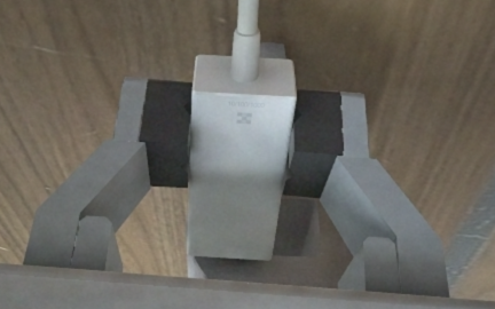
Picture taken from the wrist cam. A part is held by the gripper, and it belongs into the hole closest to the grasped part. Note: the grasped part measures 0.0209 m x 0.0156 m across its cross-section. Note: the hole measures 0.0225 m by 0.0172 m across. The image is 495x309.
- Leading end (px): (229, 235)
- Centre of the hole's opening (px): (276, 226)
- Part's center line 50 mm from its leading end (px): (242, 70)
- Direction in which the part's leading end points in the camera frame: [-0.02, 0.73, 0.69]
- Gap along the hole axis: 2.8 mm
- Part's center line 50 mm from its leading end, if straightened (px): (240, 108)
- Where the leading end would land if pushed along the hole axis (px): (229, 240)
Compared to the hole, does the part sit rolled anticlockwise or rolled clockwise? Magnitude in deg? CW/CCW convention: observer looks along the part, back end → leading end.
Clockwise, 1°
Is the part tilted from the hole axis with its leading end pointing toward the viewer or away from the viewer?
Toward
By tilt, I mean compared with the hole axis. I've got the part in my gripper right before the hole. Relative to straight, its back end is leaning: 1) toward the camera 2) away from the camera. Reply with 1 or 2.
2
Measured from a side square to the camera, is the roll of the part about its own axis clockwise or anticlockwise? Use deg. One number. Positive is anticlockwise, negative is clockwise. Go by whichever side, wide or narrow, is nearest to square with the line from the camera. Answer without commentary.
+2
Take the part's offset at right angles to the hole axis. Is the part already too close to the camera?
Yes
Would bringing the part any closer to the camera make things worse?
Yes
